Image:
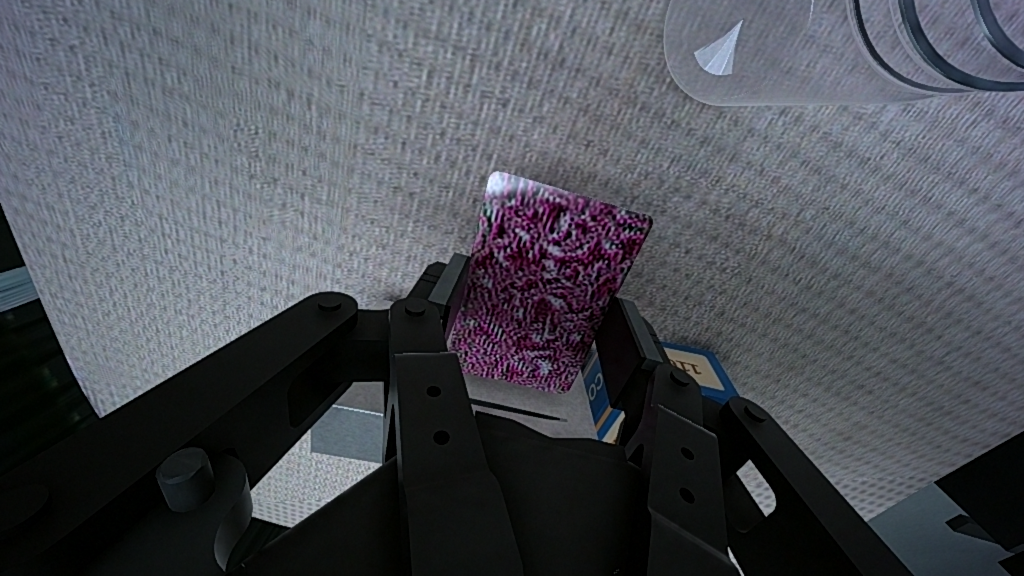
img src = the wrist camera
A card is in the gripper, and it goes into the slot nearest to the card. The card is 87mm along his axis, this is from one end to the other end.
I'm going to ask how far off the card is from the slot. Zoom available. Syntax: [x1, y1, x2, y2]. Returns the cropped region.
[310, 150, 620, 460]
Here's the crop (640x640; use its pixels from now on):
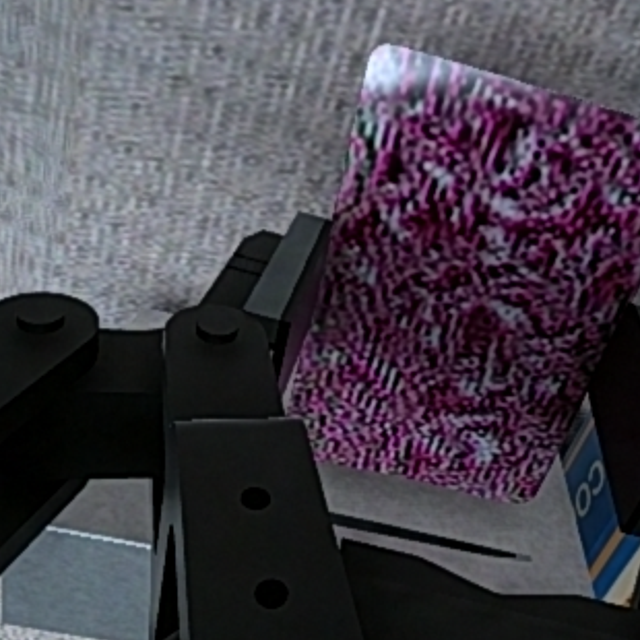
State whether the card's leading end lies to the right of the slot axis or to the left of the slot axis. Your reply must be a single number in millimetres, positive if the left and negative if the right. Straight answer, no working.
-0.4
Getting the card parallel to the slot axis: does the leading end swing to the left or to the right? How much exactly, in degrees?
Left, 1°
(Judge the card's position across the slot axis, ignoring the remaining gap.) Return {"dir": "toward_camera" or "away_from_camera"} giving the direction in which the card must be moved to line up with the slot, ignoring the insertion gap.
{"dir": "toward_camera"}
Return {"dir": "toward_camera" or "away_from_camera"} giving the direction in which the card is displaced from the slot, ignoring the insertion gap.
{"dir": "away_from_camera"}
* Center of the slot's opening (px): (386, 529)
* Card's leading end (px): (407, 479)
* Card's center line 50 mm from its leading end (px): (477, 286)
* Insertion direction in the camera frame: [-0.28, 0.84, 0.47]
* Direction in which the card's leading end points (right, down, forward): [-0.26, 0.84, 0.47]
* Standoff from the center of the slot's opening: 7.9 mm
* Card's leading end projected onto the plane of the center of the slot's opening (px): (397, 504)
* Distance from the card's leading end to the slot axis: 7.8 mm
